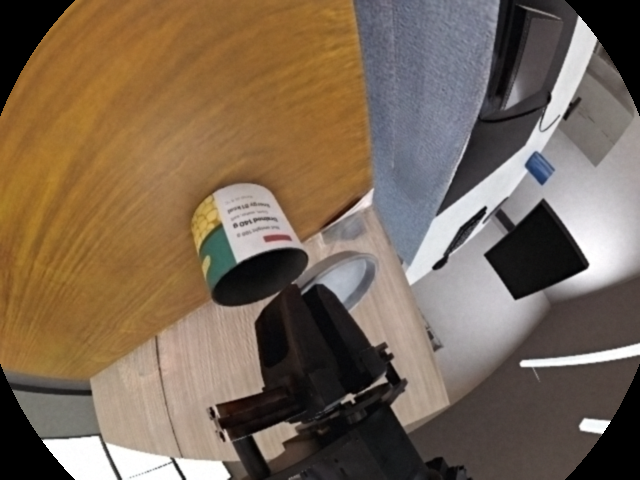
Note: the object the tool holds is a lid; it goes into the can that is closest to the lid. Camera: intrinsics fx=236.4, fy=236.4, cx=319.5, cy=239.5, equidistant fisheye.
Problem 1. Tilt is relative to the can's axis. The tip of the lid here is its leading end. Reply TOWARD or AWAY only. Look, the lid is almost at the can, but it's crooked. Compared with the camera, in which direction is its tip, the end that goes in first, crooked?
AWAY
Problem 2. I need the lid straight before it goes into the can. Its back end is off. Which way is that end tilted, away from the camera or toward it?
Toward the camera.
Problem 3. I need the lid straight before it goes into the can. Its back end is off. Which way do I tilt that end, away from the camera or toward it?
Away from the camera.
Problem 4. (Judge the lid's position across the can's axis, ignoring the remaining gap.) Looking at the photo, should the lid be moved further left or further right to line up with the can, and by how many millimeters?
Further left, 30.1 mm
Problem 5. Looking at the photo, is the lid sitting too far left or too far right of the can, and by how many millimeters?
Too far right, 30.1 mm
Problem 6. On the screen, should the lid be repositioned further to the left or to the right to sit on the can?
It should be repositioned further to the left.
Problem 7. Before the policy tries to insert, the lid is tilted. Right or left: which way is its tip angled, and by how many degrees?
Left, 6 degrees
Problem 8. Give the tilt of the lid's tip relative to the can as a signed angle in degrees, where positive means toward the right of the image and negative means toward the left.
-6°
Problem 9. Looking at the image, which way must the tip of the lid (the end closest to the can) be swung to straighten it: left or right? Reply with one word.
right
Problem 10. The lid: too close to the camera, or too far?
Too close
